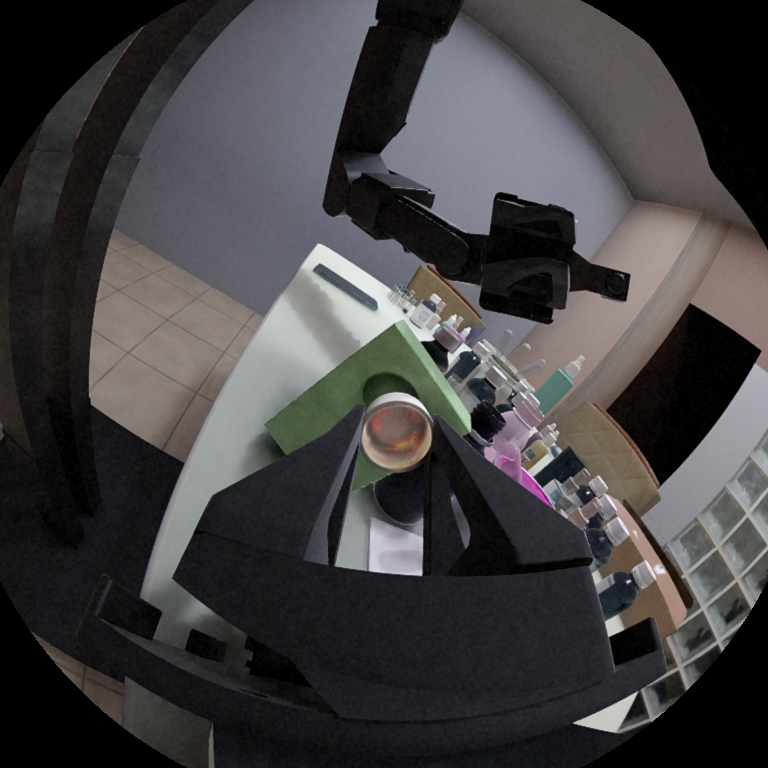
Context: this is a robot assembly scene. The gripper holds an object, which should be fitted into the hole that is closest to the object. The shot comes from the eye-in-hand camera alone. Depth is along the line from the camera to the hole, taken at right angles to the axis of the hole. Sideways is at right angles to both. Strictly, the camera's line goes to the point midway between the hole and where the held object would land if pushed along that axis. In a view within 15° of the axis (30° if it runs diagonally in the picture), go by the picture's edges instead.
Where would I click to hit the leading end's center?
[396, 423]
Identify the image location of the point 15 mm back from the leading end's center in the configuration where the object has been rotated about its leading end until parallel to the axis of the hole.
[387, 439]
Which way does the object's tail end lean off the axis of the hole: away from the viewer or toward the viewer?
toward
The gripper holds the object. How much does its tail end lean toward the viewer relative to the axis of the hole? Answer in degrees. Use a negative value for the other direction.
10
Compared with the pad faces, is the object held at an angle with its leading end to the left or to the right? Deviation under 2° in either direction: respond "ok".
ok
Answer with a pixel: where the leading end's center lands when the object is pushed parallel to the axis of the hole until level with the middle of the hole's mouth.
[403, 409]
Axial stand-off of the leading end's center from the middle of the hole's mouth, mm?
17.3 mm
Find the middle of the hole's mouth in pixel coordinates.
[387, 403]
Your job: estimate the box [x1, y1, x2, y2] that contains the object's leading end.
[363, 391, 428, 453]
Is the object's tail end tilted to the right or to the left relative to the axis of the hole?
right
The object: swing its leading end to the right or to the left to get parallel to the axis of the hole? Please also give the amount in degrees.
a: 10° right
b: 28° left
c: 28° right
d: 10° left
a
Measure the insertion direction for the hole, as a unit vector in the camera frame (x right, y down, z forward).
[0.25, -0.28, 0.93]
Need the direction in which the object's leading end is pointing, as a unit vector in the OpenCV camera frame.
[0.02, -0.22, 0.98]
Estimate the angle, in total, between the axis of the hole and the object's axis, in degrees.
14°
